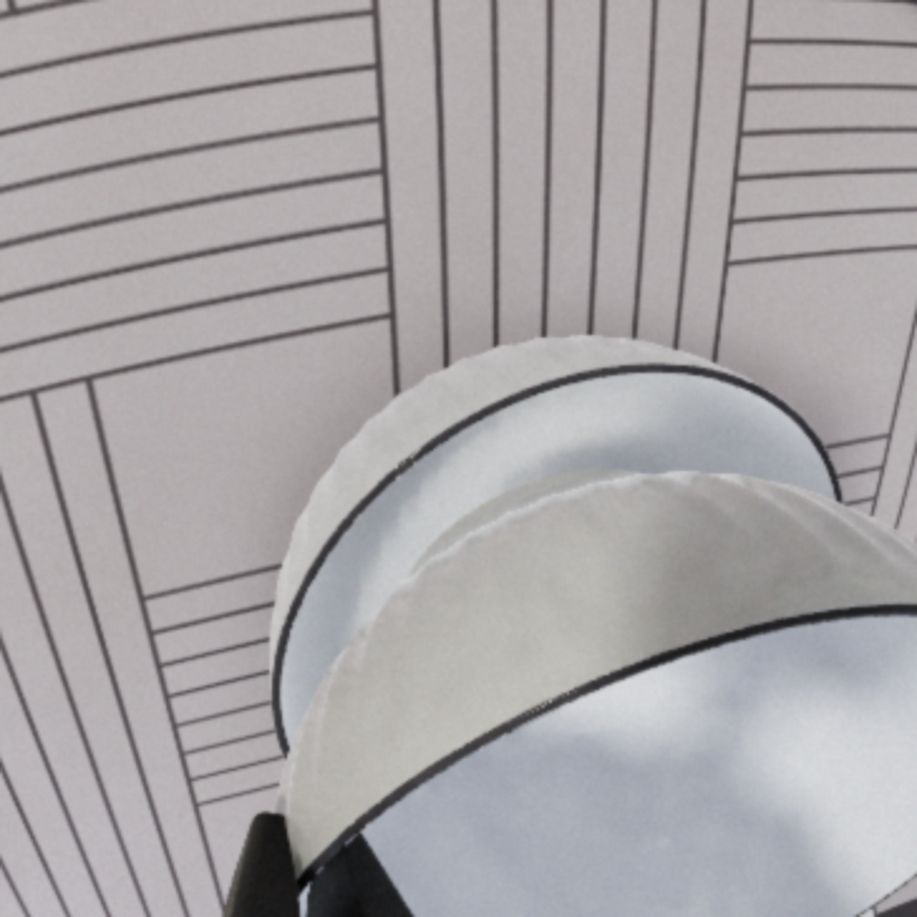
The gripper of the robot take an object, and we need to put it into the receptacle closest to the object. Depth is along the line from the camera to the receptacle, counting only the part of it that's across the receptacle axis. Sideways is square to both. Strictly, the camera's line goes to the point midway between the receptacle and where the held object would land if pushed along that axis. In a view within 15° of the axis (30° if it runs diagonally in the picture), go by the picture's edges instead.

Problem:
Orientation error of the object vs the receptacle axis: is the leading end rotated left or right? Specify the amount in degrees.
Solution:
right, 7 degrees

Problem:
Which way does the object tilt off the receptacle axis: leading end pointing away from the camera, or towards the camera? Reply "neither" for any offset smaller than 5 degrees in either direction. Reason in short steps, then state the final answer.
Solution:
If it were straight, the object would be seen about 46° from end-on
It's seen about 53° from end-on
Its back end leans 53 - 46 = 7° away from the camera, so its leading end points towards the camera
Final answer: towards

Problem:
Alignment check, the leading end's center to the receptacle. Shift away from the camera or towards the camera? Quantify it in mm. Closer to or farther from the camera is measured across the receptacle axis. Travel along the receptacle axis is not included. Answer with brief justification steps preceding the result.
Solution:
Leading end at (554, 592), receptacle at (581, 646)
Gap along the axis ≈ 7.7 mm
Pushed straight in, it lands at (536, 564)
Its miss has a component of 93.2 px towards the camera
Scale that way ≈ 3.85 px/mm
Offset = 93.2 / 3.85 = 24.2 mm
Final answer: away, 24.2 mm

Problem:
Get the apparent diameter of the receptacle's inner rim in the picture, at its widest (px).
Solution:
607 px

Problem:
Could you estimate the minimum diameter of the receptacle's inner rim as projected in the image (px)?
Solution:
406 px

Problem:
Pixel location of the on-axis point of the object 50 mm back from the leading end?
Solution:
(664, 855)

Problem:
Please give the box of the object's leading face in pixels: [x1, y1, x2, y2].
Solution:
[392, 467, 708, 695]

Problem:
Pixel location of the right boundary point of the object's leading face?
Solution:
(703, 517)

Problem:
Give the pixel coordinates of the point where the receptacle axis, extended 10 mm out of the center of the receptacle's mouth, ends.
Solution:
(604, 683)

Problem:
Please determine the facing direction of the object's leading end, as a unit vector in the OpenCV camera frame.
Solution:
[-0.22, -0.78, 0.58]

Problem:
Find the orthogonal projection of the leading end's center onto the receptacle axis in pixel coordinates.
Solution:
(598, 674)
